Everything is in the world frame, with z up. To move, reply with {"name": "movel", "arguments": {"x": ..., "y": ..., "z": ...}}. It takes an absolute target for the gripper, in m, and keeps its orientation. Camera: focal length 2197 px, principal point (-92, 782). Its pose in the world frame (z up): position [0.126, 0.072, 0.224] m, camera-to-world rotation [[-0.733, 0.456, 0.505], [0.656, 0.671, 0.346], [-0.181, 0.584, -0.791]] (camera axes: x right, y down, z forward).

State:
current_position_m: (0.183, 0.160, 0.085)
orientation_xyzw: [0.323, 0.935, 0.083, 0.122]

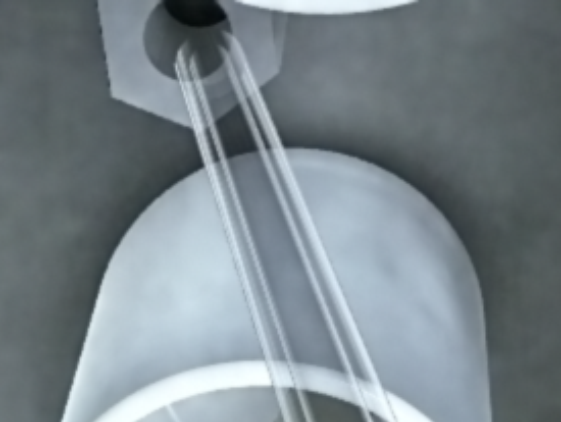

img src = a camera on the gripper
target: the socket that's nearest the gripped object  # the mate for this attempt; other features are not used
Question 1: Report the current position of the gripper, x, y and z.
(0.183, 0.160, 0.085)

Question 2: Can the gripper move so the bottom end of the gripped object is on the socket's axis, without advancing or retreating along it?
{"name": "movel", "arguments": {"x": 0.183, "y": 0.155, "z": 0.085}}
